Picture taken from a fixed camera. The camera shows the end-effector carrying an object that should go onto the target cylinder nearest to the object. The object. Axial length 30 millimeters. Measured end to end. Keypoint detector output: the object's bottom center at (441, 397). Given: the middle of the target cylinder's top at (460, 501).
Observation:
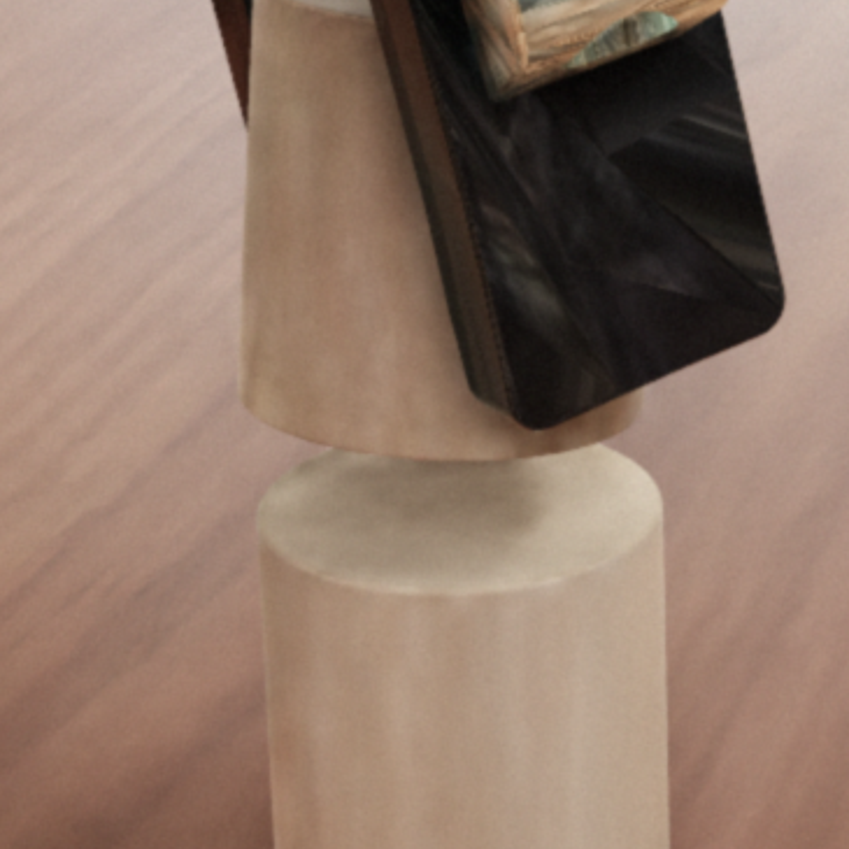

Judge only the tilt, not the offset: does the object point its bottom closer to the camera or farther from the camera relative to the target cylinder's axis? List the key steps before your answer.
Bottom at (441, 397)
10 mm back along its center line: (446, 260)
If it were straight, that would be at (436, 264)
The difference has a component of 4.6 px farther from the camera
At about 5.15 px/mm, that's 4.6 / 5.15 = 0.9 mm
Its back end leans asin(0.9 / 10) = 5° that way, so its bottom points closer to the camera
Answer: Closer
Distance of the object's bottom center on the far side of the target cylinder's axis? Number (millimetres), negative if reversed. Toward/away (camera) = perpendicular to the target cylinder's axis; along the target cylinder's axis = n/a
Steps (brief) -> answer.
Bottom at (441, 397), target cylinder at (460, 501)
Gap along the axis ≈ 8.6 mm
Pushed straight on, it lands at (444, 509)
Its miss has a component of 6.6 px closer to the camera
Scale that way ≈ 5.81 px/mm
Offset = 6.6 / 5.81 = 1.1 mm
Answer: -1.1
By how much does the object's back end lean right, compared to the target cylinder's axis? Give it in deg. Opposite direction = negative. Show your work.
Bottom at (441, 397)
10 mm back along its center line: (446, 260)
If it were straight, that would be at (436, 264)
The difference has a component of 10.3 px right
At about 14.46 px/mm, that's 10.3 / 14.46 = 0.7 mm
Its back end leans asin(0.7 / 10) = 4° that way, so its bottom points left
Answer: 4
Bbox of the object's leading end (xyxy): [236, 337, 642, 462]
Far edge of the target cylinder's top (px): (457, 421)
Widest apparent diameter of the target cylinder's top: 405 px
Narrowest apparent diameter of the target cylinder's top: 166 px
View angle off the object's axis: 72°
